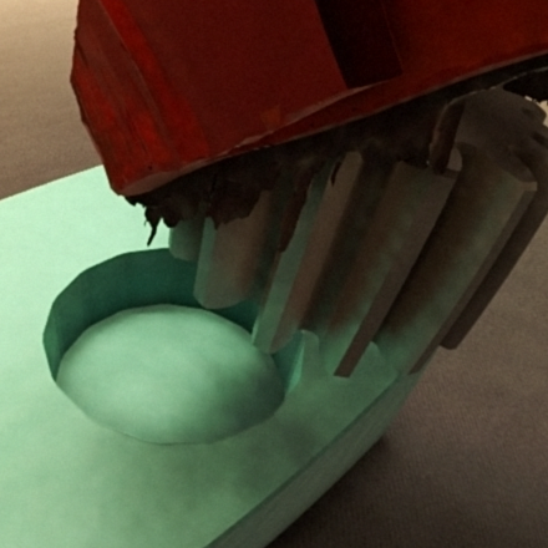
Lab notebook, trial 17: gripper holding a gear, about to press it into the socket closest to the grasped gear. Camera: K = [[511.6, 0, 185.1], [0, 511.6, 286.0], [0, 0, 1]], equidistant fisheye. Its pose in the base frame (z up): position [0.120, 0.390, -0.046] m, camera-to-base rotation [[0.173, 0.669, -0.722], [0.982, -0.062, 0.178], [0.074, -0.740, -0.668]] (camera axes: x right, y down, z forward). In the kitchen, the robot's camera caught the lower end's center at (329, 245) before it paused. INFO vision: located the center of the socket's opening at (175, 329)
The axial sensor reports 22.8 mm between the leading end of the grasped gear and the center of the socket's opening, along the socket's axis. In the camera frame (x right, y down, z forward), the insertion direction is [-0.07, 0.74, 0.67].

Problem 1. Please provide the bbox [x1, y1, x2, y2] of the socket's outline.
[42, 248, 303, 442]

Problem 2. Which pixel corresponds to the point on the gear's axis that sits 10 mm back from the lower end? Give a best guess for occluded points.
(351, 183)

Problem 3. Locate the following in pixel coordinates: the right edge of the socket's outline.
(304, 356)

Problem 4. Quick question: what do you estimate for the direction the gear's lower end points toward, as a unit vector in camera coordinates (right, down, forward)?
[-0.10, 0.69, 0.72]

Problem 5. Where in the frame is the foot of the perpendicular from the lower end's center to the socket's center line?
(185, 212)

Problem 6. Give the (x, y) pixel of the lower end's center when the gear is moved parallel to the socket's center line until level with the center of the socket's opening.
(292, 357)

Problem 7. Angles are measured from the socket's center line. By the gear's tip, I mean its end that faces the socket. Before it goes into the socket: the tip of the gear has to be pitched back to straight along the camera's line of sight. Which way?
Toward the lens

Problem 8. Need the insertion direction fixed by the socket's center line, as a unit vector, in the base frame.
[0.00, 0.00, -1.00]

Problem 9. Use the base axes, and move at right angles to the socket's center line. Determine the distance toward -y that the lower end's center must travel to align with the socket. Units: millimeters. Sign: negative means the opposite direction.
17.7

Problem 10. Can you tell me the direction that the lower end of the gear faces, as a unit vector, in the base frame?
[-0.08, -0.01, -1.00]

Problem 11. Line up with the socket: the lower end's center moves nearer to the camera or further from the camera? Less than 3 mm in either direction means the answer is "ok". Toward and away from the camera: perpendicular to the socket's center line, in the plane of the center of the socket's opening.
ok

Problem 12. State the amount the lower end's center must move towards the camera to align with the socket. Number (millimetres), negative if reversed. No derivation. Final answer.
-0.9

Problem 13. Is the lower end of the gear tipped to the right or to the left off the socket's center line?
Left
